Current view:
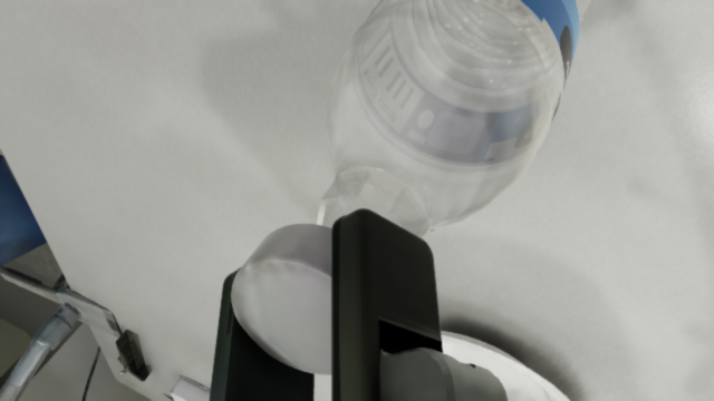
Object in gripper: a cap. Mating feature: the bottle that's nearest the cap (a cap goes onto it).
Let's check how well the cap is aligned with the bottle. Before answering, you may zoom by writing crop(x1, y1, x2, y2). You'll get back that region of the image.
crop(260, 120, 510, 370)
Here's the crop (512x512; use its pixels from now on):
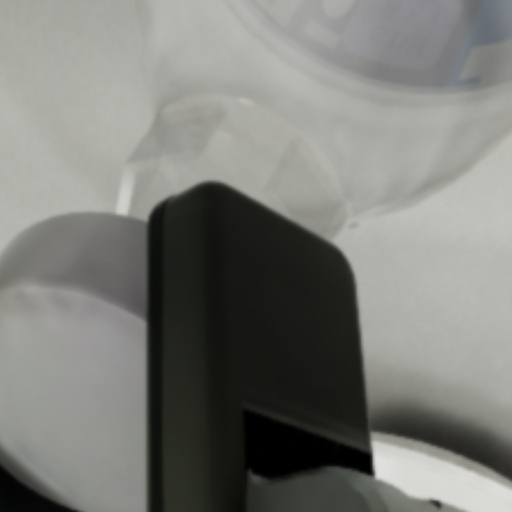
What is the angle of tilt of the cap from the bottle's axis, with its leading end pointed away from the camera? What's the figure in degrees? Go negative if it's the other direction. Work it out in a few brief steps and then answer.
If it were straight, the cap would be seen about 60° from end-on
It's seen about 47° from end-on
Its tail end leans 60 - 47 = 13° towards the camera, so its leading end points away from the camera
Final answer: 13
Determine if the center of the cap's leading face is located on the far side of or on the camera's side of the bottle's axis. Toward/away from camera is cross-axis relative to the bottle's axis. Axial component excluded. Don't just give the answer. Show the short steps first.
Leading end at (130, 329), bottle at (211, 234)
Gap along the axis ≈ 15.9 mm
Pushed straight on, it lands at (196, 218)
Its miss has a component of 5.8 px towards the camera
Scale that way ≈ 5.43 px/mm
Offset = 5.8 / 5.43 = 1.1 mm
Final answer: camera's side
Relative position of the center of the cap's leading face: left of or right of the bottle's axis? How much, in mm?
left, 2.3 mm
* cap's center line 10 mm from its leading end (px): (90, 400)
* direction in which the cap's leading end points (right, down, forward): [0.32, -0.53, 0.79]
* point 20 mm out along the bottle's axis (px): (129, 377)
